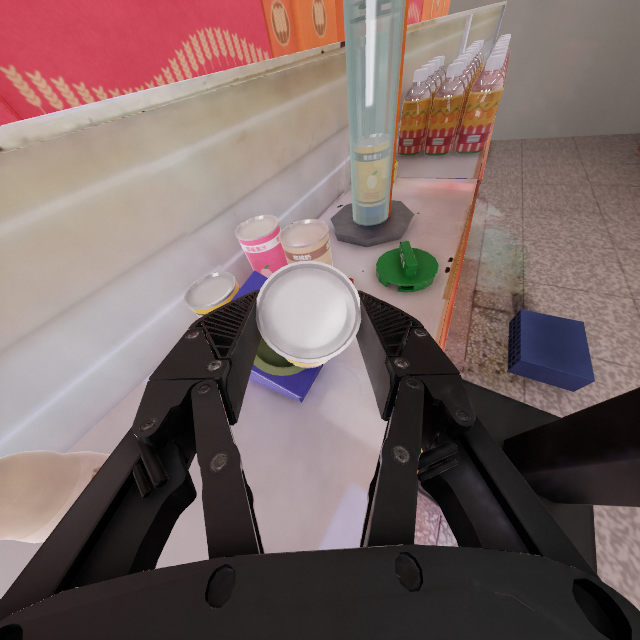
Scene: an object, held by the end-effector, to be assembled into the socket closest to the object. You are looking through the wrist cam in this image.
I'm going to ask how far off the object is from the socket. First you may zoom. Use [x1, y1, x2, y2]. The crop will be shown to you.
[220, 230, 430, 440]
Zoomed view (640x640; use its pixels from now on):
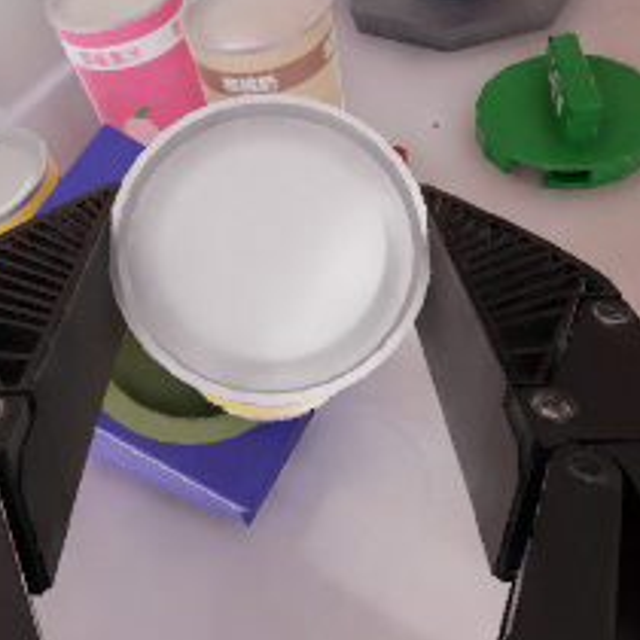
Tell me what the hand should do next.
Tilt the object's rear end 9 deg to the right and 3 deg toward the top of the picture, pivoting on its leading end. Move the object 24.0 mm to the left and 2.5 mm toward the top of the picture. Then push it straight in.
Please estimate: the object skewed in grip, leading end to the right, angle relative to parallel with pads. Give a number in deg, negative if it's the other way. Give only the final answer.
0
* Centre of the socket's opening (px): (194, 318)
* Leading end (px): (269, 325)
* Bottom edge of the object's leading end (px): (268, 421)
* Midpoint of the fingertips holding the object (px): (271, 228)
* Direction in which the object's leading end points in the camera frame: [-0.05, 0.25, 0.97]
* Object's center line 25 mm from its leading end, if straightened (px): (284, 306)
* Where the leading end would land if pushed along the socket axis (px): (266, 329)
